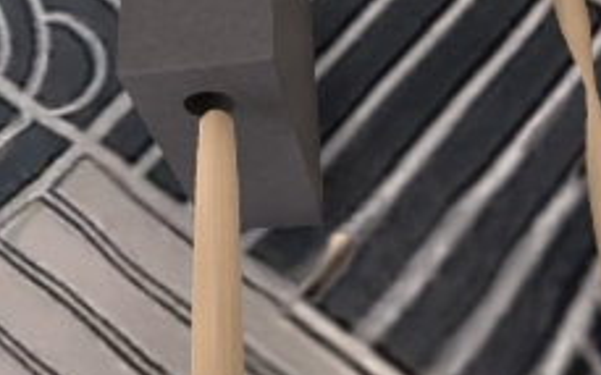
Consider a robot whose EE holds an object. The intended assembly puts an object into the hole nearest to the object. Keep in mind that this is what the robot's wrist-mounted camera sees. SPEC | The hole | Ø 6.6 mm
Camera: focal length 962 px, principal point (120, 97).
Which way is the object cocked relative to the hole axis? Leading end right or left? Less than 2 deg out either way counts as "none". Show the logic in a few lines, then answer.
Leading end at (216, 117)
20 mm back along its center line: (217, 261)
If it were straight, that would be at (217, 277)
The difference has a component of 0.3 px left
At about 9.31 px/mm, that's 0.3 / 9.31 = 0.0 mm
Its rear end leans asin(0.0 / 20) = 0° that way
Answer: none
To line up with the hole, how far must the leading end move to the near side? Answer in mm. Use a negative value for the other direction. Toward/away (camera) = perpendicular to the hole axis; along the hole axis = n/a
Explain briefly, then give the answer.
Leading end at (216, 117), hole at (209, 104)
Gap along the axis ≈ 2.9 mm
Pushed straight in, it lands at (216, 96)
Its miss has a component of 8.2 px to the near side
Scale that way ≈ 4.0 px/mm
Offset = 8.2 / 4.0 = 2.0 mm
Answer: -2.0
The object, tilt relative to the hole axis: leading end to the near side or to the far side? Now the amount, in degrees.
11 deg to the far side
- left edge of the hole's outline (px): (182, 104)
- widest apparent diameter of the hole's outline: 53 px
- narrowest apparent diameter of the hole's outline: 26 px
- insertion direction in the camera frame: [0.04, -0.87, 0.49]
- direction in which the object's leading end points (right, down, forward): [0.06, -0.75, 0.65]
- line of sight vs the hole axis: 61 deg
